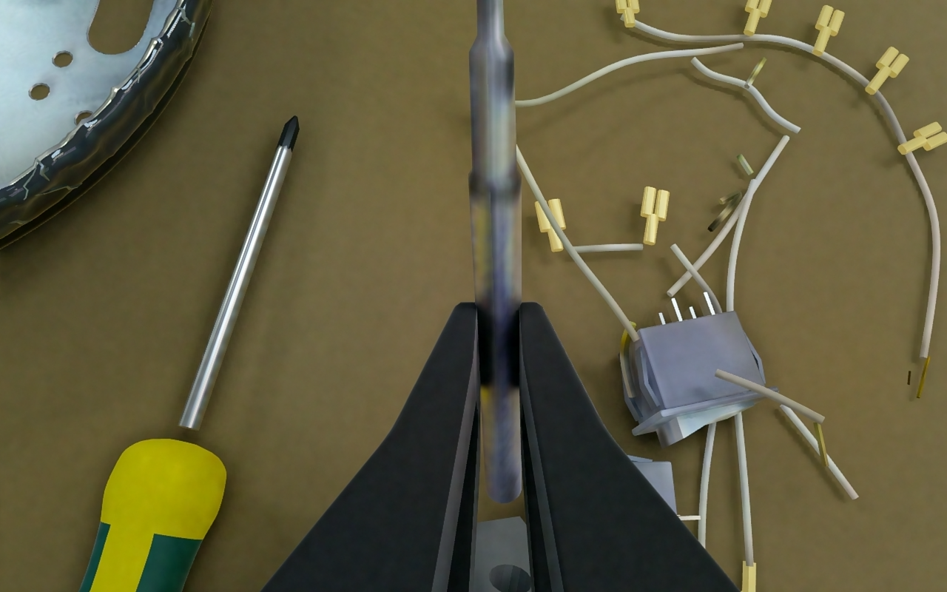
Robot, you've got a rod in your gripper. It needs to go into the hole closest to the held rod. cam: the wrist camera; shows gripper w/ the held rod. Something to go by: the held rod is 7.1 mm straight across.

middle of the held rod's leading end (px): [503, 490]
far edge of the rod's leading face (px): [505, 475]
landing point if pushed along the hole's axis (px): [494, 543]
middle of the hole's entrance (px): [510, 579]
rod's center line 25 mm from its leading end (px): [501, 403]
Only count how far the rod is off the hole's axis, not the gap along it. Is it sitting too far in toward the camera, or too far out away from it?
Too far out away from it
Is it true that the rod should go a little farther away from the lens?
No
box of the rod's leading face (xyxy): [485, 475, 521, 506]
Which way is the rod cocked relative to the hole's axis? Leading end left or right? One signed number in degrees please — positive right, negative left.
6
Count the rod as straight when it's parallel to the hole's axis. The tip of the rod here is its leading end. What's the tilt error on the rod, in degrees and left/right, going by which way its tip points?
6° right
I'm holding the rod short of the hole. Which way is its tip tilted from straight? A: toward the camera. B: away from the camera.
B
